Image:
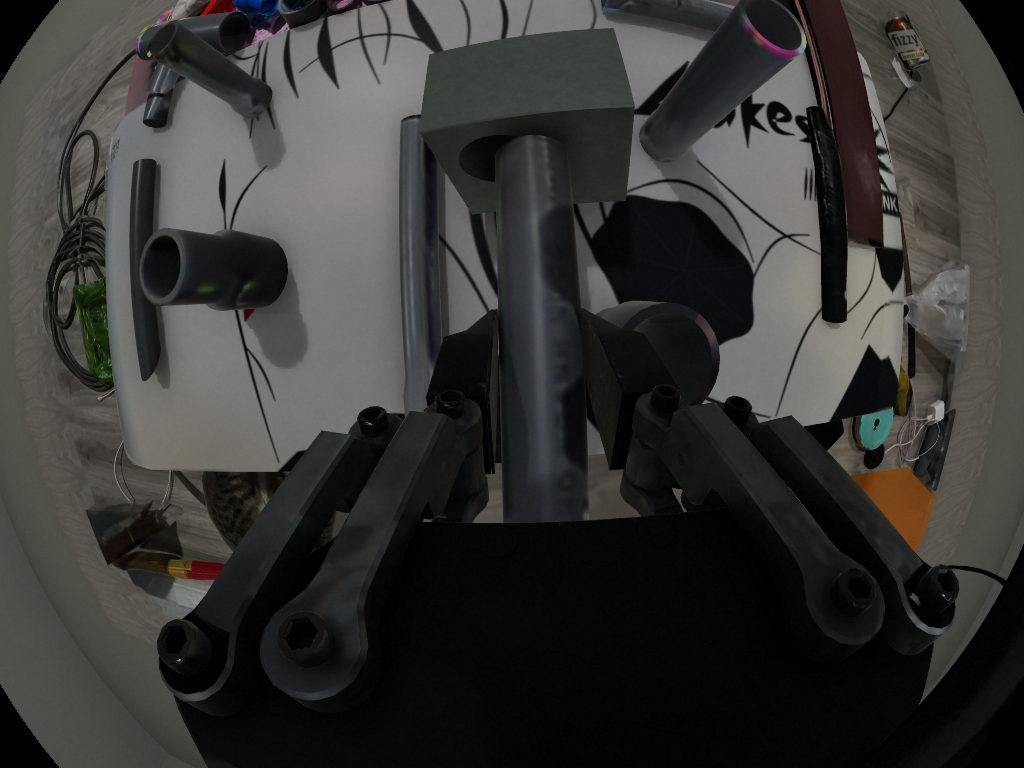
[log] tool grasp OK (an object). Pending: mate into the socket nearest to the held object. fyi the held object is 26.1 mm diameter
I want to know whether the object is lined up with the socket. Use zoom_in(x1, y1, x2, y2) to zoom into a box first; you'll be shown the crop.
zoom_in(360, 0, 780, 420)
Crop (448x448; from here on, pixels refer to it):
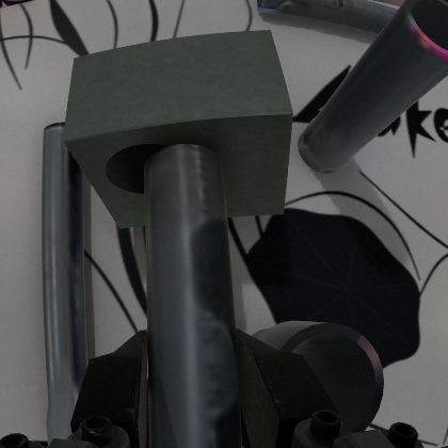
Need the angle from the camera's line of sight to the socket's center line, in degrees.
54
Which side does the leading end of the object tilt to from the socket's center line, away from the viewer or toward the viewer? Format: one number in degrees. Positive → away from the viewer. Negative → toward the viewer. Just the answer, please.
1
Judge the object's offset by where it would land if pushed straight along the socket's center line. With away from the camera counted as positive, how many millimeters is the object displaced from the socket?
-4.8 mm
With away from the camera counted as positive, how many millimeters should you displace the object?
4.8 mm
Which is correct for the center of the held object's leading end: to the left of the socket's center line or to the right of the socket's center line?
Right
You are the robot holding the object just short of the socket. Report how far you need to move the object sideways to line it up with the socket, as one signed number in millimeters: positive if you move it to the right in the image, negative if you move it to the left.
-11.6 mm
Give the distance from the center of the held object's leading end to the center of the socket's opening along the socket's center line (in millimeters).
2.6
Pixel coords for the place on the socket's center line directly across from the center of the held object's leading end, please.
(149, 176)
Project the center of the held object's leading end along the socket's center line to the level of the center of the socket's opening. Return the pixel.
(182, 162)
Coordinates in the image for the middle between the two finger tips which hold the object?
(188, 337)
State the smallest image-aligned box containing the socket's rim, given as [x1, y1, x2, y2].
[105, 143, 193, 193]
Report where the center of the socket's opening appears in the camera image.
(149, 170)
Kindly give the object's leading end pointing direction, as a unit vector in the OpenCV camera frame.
[-0.03, -0.99, 0.11]
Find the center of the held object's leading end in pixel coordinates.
(183, 167)
